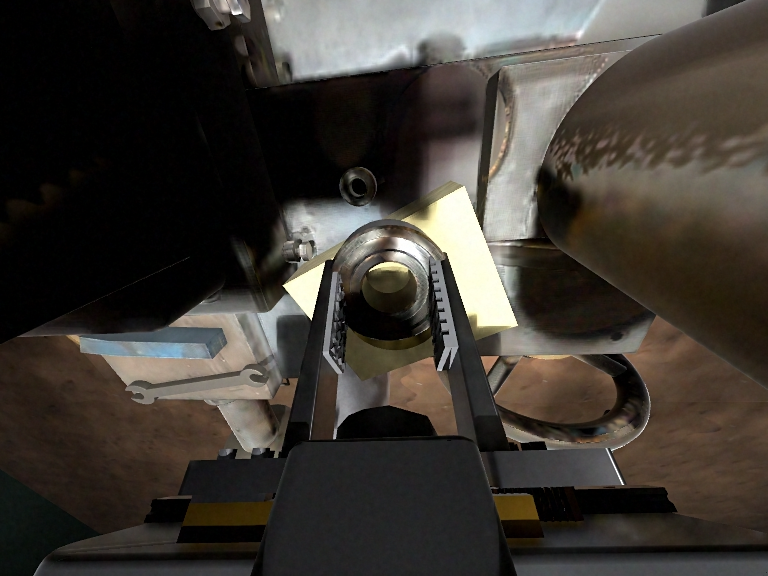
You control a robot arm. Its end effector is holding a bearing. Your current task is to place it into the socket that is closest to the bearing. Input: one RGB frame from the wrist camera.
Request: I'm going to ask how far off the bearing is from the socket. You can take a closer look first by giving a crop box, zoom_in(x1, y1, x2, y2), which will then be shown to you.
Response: zoom_in(210, 80, 570, 440)
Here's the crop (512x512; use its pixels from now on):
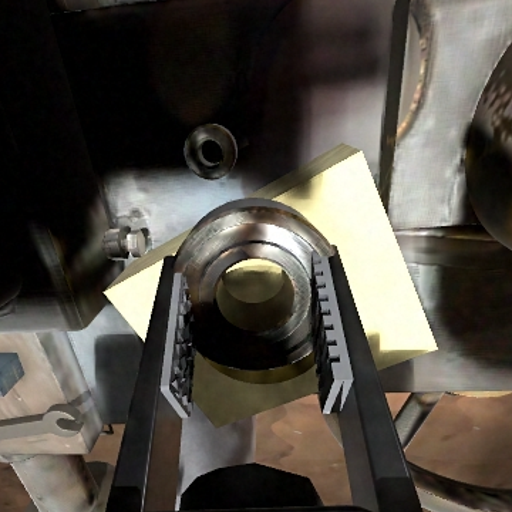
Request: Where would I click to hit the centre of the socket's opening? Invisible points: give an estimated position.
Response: (260, 330)
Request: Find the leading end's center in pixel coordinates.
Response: (253, 273)
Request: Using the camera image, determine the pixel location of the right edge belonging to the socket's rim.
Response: (331, 335)
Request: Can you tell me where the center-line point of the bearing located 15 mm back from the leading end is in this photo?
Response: (254, 289)
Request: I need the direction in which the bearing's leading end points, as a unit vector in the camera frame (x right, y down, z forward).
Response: [-0.01, -0.37, 0.93]
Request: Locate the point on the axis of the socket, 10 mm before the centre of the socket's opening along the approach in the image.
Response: (259, 345)
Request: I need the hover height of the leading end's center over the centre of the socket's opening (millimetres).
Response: 3
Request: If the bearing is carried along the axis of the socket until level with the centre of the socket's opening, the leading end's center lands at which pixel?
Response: (254, 269)
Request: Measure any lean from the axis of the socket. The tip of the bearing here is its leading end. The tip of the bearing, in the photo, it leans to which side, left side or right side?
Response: left
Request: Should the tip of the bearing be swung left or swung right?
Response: It should be swung right.
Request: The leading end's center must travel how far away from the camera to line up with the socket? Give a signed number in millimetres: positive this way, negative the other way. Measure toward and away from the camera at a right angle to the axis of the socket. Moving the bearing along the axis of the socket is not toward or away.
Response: +25
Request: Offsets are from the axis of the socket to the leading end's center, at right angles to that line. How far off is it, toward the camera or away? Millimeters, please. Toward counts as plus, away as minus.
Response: +25 mm
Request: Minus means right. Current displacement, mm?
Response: 4 mm
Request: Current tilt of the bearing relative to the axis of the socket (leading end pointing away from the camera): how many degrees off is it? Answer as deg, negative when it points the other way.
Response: +6
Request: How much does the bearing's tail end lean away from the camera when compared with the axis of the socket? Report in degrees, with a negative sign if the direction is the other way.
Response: -6
